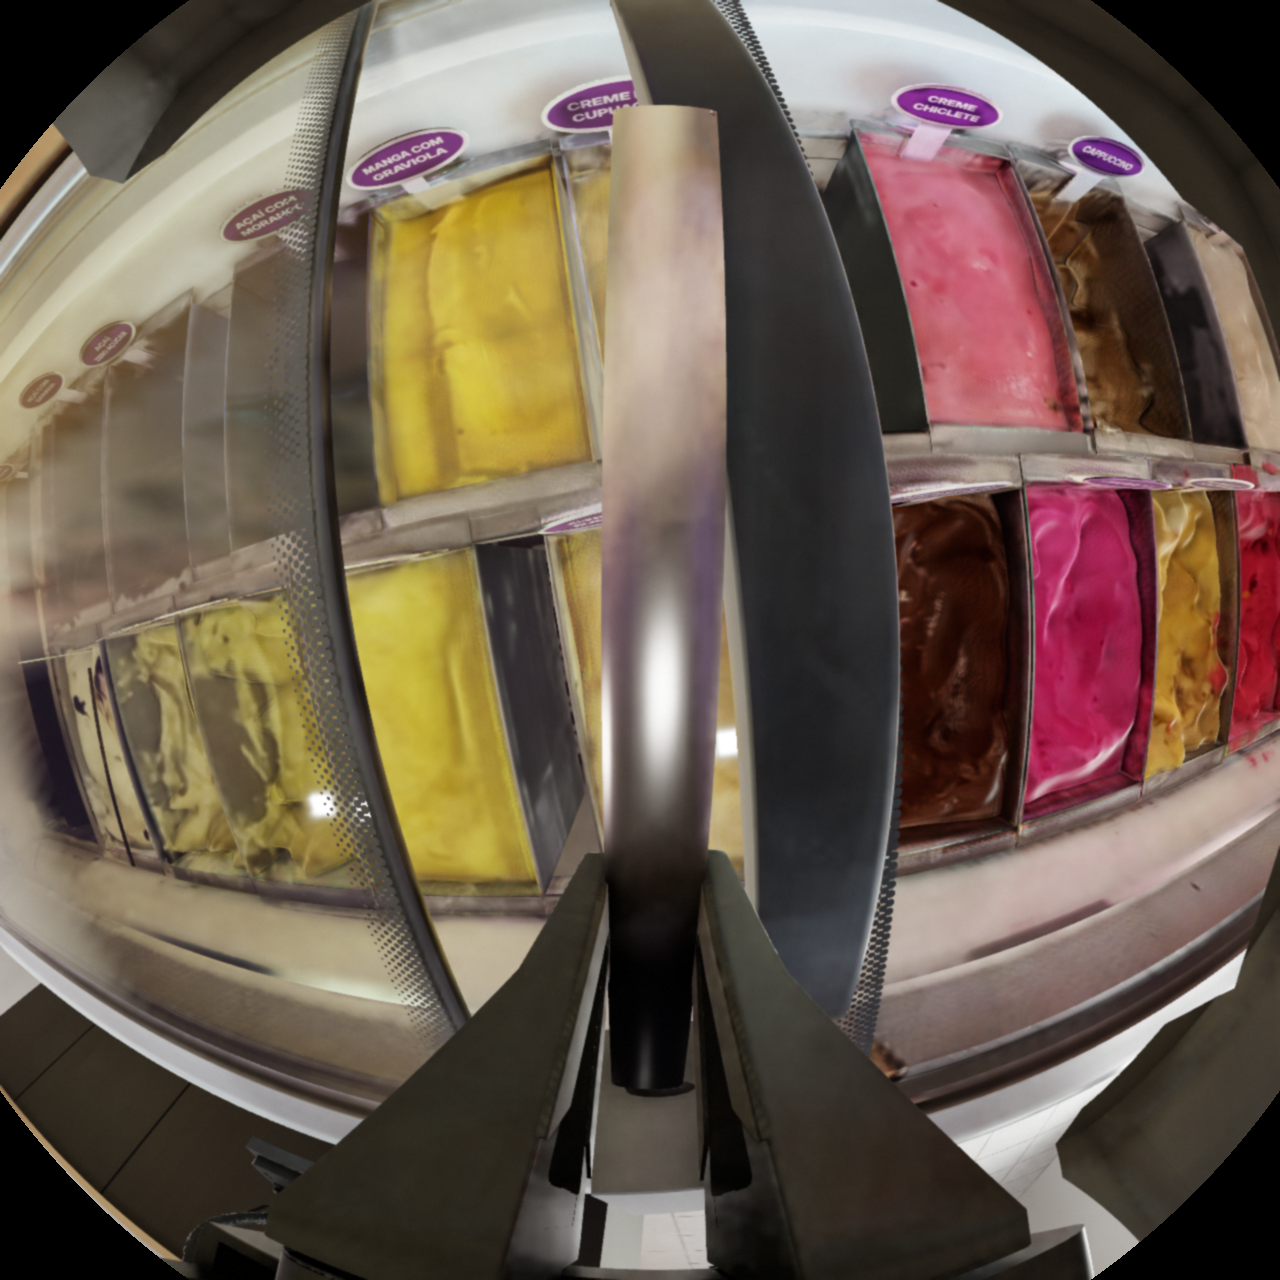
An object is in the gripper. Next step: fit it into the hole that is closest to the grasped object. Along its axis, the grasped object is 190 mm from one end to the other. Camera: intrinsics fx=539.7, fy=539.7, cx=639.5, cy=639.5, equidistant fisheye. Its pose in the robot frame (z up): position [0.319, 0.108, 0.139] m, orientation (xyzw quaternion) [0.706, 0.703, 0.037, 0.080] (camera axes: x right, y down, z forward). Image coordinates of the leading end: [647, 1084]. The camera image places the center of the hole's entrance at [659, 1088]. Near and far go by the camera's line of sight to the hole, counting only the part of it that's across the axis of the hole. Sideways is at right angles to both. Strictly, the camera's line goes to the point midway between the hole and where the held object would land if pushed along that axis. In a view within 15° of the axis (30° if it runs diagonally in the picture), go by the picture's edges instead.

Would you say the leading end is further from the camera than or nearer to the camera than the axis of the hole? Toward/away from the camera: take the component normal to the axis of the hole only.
nearer
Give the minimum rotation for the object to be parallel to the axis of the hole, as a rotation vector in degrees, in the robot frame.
[1, 12, 9]
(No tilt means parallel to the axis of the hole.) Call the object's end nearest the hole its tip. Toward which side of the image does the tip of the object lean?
Left
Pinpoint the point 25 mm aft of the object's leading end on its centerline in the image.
[649, 1025]
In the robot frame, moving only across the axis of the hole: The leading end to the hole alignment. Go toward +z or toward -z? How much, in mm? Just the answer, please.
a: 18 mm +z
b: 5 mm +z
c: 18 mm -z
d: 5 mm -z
d
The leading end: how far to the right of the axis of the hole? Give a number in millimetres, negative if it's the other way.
-2
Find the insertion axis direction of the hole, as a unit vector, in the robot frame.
[0.96, 0.14, -0.25]
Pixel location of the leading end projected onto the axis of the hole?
[647, 1064]
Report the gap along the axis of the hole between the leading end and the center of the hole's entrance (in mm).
20
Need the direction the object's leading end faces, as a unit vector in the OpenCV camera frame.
[-0.01, 0.98, 0.21]
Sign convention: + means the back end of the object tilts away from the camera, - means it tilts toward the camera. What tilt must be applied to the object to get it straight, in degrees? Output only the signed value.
-7
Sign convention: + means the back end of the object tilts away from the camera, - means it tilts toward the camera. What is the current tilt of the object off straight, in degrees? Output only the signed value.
+7
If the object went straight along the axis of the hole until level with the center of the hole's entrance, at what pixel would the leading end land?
[659, 1106]
